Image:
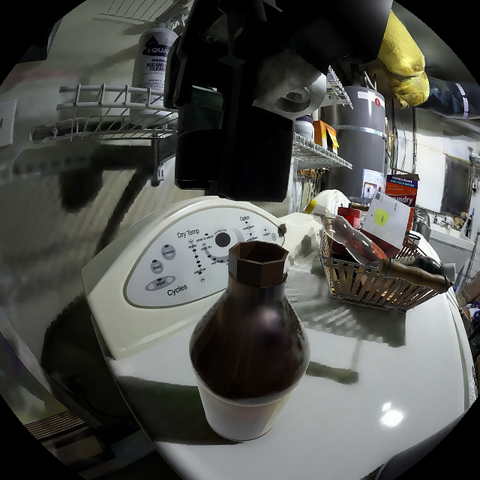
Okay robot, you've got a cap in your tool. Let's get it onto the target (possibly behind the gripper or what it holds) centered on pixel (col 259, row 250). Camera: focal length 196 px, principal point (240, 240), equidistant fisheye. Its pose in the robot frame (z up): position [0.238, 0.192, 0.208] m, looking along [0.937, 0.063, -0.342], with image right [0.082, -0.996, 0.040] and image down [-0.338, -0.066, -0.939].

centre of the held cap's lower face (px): (218, 179)
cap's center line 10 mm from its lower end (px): (219, 151)
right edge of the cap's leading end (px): (261, 181)
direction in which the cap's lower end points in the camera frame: [-0.05, 0.94, 0.34]
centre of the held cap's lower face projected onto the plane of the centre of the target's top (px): (217, 253)

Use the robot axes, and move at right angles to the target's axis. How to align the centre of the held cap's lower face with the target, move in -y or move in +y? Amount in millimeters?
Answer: 16.6 mm -y

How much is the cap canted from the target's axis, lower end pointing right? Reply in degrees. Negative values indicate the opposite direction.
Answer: -1

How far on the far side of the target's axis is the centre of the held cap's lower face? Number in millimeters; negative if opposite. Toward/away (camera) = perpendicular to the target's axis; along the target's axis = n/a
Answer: -4.4

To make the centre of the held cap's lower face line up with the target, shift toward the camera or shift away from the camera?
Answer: away

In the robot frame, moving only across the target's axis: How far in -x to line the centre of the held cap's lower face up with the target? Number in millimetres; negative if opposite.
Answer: -5.6

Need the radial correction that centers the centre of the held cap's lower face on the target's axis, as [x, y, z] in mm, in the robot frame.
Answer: [5.6, -16.6, 0.0]

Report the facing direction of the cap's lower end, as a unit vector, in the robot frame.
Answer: [-0.01, 0.01, -1.00]

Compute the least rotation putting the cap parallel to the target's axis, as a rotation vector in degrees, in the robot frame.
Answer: [-1, 0, 0]
